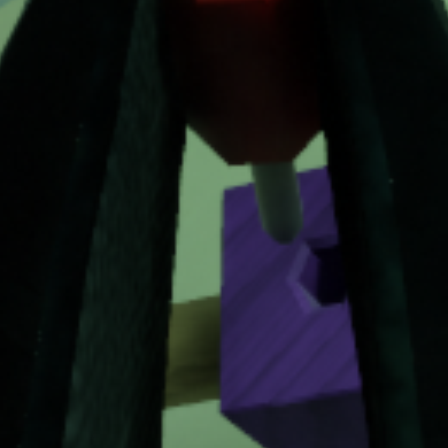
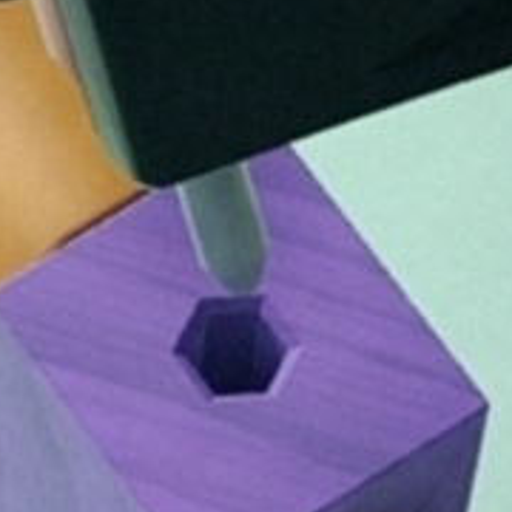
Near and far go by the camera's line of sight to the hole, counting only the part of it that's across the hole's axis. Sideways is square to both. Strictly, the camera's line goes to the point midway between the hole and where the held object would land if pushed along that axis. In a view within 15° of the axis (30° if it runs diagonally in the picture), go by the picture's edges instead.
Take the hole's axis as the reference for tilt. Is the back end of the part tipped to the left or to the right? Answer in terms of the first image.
right
